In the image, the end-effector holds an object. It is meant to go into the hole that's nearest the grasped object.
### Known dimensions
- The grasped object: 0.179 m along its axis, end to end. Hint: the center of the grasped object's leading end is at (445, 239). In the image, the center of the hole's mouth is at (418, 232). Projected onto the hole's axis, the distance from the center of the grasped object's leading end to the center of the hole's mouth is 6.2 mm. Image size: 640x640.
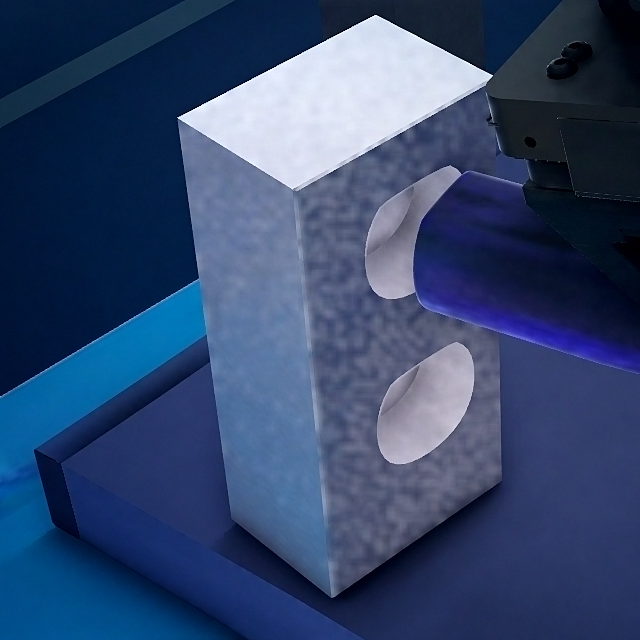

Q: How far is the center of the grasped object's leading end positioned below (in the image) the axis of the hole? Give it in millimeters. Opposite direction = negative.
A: -2.0
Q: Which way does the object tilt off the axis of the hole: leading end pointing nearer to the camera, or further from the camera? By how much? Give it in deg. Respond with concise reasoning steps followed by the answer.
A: If it were straight, the object would be seen about 54° from end-on
It's seen about 66° from end-on
Its rear end leans 66 - 54 = 12° further from the camera, so its leading end points nearer to the camera
=> 12° nearer
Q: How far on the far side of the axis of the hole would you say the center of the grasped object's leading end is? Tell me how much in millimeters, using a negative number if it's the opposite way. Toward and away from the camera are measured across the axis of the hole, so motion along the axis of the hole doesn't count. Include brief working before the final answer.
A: Leading end at (445, 239), hole at (418, 232)
Gap along the axis ≈ 6.2 mm
Pushed straight in, it lands at (427, 228)
Its miss has a component of 6.0 px further from the camera
Scale that way ≈ 2.54 px/mm
Offset = 6.0 / 2.54 = 2.4 mm
=> 2.4
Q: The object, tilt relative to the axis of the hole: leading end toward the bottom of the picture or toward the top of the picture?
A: down
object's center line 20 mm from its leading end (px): (521, 261)
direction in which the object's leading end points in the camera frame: [-0.85, -0.27, 0.46]
